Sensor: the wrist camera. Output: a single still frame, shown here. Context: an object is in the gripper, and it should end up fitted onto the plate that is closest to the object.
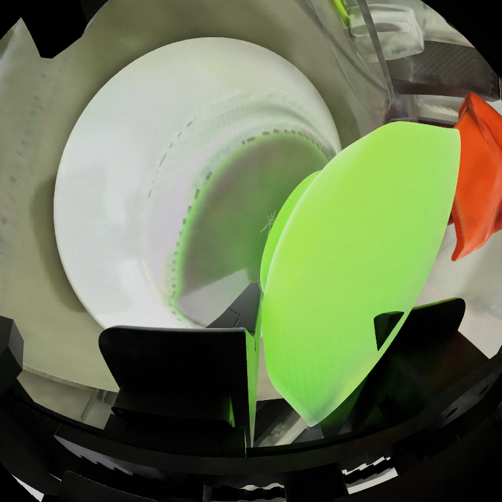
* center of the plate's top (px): [274, 222]
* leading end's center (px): [308, 239]
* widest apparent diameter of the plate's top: 254 px
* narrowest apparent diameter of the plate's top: 198 px
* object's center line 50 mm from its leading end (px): [383, 277]
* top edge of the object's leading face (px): [335, 174]
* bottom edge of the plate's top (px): [233, 335]
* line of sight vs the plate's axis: 46.6°
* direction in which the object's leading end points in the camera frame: [-0.70, -0.42, 0.57]
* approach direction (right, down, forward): [-0.61, -0.33, 0.72]
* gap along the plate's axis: 12 mm
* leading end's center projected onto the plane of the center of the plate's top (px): [293, 233]
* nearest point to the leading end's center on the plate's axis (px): [290, 228]

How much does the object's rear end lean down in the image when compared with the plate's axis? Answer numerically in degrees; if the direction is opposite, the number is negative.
4.6

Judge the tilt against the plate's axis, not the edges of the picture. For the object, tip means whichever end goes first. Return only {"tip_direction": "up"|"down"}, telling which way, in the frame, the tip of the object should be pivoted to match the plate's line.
{"tip_direction": "down"}

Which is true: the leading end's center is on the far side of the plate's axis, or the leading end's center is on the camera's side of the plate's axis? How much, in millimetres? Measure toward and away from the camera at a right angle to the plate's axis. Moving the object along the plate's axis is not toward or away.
far side, 20 mm

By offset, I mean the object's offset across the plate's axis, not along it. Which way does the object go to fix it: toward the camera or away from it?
Toward the camera, 20 mm.

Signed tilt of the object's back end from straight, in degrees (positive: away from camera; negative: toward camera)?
+10.1°
